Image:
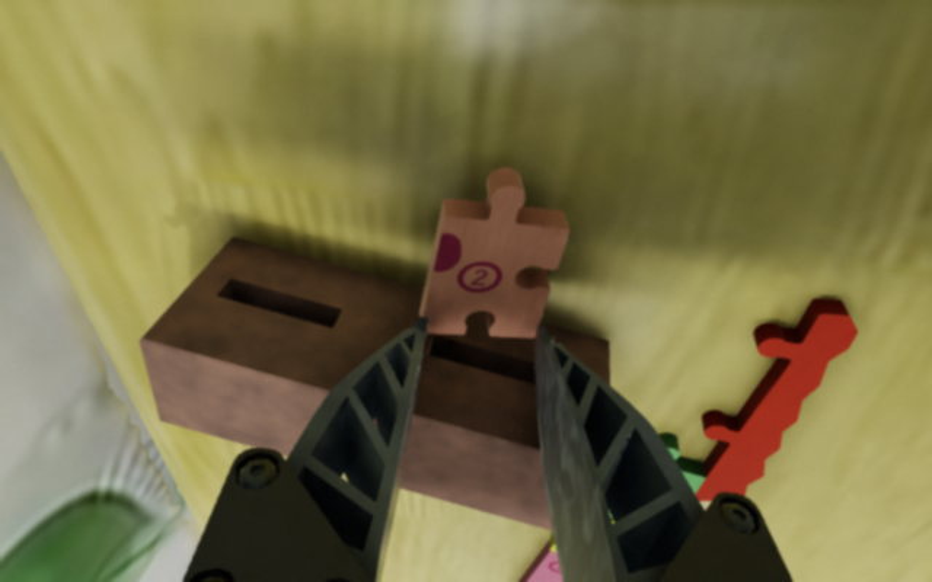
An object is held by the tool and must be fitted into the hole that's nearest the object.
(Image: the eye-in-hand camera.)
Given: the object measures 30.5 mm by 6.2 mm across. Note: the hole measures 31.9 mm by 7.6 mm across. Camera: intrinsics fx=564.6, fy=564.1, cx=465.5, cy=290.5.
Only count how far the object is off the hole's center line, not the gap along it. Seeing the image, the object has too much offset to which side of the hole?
The left

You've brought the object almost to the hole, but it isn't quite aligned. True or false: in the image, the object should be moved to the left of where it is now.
False

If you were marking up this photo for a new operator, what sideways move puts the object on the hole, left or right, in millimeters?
Right, 5 mm

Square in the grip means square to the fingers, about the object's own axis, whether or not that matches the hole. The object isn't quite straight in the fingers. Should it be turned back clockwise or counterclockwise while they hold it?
It should be turned back clockwise, 8 degrees.

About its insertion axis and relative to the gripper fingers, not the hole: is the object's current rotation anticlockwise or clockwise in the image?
anticlockwise

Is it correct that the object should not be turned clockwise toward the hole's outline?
No

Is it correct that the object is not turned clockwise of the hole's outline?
Yes

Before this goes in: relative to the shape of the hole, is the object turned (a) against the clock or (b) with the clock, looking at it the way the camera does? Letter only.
a

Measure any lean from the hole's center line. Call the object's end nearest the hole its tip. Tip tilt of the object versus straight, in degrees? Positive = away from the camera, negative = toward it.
+6°

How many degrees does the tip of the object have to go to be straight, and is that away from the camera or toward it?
6°, toward the camera

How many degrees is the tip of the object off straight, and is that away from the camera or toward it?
6°, away from the camera

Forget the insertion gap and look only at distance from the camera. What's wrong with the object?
Too far from the camera.

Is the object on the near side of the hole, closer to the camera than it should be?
No
